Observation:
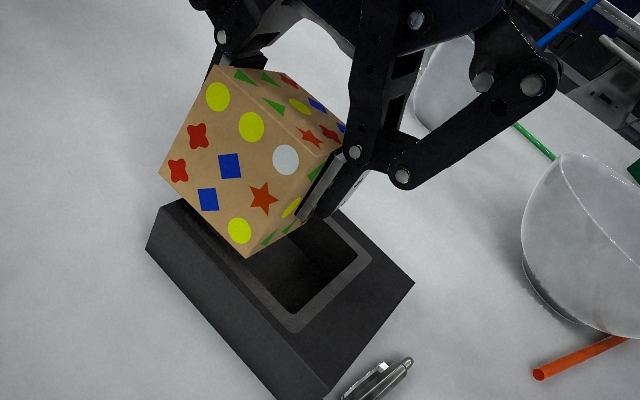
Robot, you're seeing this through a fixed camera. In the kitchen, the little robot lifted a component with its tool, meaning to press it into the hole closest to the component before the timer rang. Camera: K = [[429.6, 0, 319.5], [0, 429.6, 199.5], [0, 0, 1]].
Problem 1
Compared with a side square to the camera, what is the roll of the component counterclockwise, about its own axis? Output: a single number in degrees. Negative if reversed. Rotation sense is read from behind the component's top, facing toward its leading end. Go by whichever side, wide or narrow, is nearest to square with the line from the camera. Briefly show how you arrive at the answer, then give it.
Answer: Across its leading end, its midline runs from [197, 164] to [277, 241]
Square to the camera, that would run from [186, 169] to [284, 232]
So it's rolled about 21° clockwise
Answer: -21
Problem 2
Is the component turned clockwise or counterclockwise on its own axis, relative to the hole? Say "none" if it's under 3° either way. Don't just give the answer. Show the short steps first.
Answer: Across its leading end, its midline runs from [197, 164] to [277, 241]
Matched to the hole, that would run from [199, 164] to [276, 241]
So it's rolled about 2° counterclockwise
Answer: none
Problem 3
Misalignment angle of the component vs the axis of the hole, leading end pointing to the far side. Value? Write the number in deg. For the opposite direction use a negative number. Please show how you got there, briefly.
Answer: If it were straight, the component would be seen about 47° from end-on
It's seen about 58° from end-on
Its top leans 58 - 47 = 11° to the far side, so its leading end points to the near side
Answer: -11
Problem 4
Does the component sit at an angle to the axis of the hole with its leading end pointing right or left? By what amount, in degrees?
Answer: Left, 4°
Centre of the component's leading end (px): [236, 201]
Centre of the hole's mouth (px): [286, 238]
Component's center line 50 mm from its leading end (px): [293, 116]
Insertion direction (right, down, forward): [-0.45, 0.65, 0.61]
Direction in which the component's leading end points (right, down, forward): [-0.56, 0.71, 0.43]
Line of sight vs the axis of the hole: 46°
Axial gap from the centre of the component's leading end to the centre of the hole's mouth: 5.4 mm
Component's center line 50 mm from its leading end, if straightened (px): [279, 120]
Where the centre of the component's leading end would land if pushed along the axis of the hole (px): [232, 209]
